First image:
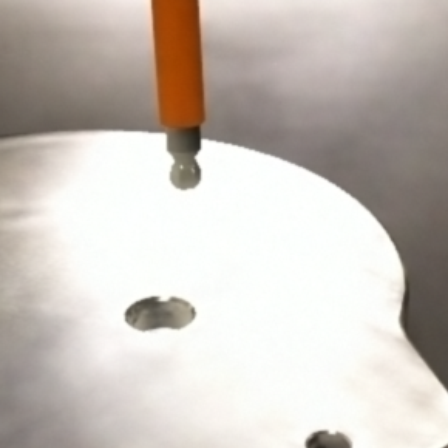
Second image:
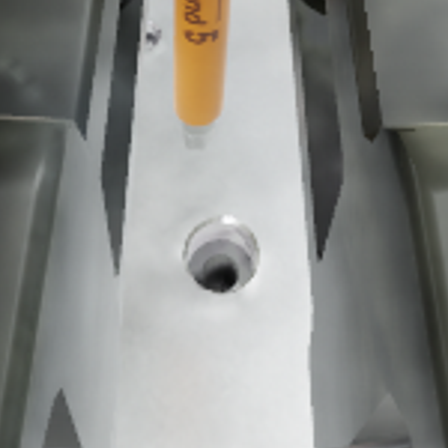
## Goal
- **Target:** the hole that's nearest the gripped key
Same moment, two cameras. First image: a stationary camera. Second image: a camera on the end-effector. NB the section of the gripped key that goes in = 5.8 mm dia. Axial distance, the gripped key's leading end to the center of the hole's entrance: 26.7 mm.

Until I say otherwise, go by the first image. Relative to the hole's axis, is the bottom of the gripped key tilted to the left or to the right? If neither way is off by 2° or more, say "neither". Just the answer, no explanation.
neither
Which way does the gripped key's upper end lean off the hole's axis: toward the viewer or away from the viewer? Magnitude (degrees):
Away, 5°
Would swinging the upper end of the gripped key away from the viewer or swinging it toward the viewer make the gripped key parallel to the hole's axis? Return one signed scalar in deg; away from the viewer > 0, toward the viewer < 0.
-5
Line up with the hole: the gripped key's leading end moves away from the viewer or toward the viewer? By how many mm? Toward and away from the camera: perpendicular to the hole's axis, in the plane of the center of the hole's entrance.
Away, 4 mm
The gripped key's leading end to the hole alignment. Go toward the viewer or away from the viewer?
Away
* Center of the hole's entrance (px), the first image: (160, 314)
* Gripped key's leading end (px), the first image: (186, 186)
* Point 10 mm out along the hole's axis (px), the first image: (157, 265)
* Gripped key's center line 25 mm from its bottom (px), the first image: (177, 41)
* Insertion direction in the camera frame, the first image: [0.04, 0.93, 0.36]
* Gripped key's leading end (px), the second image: (197, 139)
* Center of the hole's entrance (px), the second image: (221, 254)
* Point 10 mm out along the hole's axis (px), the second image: (223, 223)
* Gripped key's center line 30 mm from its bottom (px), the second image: (200, 36)
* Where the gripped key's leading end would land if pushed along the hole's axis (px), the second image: (194, 226)
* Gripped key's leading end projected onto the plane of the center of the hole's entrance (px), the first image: (192, 323)
